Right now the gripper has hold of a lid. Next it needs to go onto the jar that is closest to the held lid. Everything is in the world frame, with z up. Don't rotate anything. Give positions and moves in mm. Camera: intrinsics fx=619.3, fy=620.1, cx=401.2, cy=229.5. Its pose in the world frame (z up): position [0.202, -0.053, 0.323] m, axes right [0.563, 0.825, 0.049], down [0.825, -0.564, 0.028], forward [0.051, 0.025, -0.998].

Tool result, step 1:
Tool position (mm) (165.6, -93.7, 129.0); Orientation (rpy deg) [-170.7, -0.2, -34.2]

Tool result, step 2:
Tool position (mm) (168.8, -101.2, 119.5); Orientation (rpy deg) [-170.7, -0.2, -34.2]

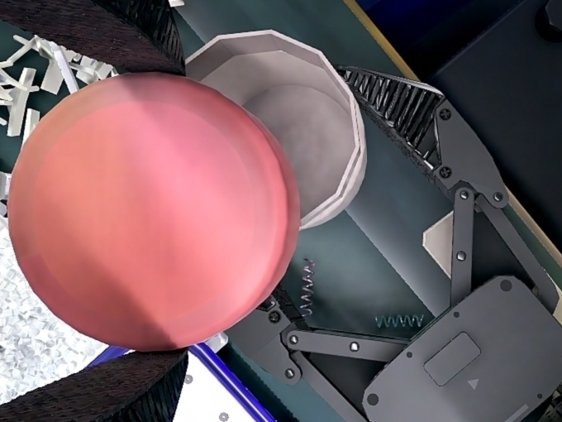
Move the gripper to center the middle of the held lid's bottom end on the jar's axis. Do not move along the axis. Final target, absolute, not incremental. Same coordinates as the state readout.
(157.6, -67.1, 119.5)
